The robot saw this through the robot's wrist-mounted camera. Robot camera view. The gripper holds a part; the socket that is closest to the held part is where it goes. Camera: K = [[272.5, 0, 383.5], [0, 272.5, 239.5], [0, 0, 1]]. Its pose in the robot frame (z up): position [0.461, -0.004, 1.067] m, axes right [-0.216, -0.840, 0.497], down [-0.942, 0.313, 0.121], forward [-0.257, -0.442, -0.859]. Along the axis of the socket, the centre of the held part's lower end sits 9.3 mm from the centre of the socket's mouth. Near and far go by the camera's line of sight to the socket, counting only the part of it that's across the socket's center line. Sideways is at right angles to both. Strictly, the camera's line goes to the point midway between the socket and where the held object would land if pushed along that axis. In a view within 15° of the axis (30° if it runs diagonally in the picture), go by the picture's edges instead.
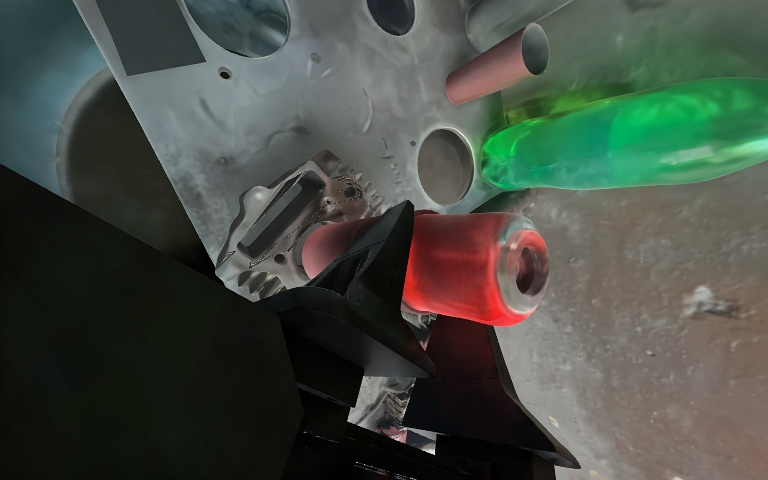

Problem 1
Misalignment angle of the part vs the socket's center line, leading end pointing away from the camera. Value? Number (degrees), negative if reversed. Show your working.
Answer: Leading end at (333, 255)
50 mm back along its center line: (371, 258)
If it were straight, that would be at (362, 270)
The difference has a component of 2.8 px away from the camera
At about 1.52 px/mm, that's 2.8 / 1.52 = 1.8 mm
Its back end leans asin(1.8 / 50) = 2° that way, so its leading end points towards the camera
So: -2

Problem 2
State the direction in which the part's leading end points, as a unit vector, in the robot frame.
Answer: [-0.09, 0.15, -0.98]

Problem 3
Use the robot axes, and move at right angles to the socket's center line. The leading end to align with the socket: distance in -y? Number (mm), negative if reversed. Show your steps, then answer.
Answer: Move down in the image ≈ 0.0 mm, along [-0.70, 0.71, 0.00]
Move away from the camera ≈ -0.5 mm, along [-0.71, -0.70, 0.00]
y: 0.0 × 0.71 + -0.5 × -0.7 = 0.4 mm
So: -0.4

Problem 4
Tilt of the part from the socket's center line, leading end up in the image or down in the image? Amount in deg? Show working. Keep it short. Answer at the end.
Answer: Leading end at (333, 255)
50 mm back along its center line: (371, 258)
If it were straight, that would be at (362, 270)
The difference has a component of 15.0 px up in the image
At about 1.74 px/mm, that's 15.0 / 1.74 = 8.6 mm
Its back end leans asin(8.6 / 50) = 10° that way, so its leading end points down in the image
So: down, 10 degrees

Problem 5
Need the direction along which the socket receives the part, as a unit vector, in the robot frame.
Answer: [0.00, 0.00, -1.00]
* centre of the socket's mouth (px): (328, 253)
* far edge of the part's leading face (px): (357, 268)
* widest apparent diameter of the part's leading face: 63 px
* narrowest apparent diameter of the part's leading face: 58 px
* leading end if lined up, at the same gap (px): (332, 255)
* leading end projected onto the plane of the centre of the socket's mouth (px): (328, 253)
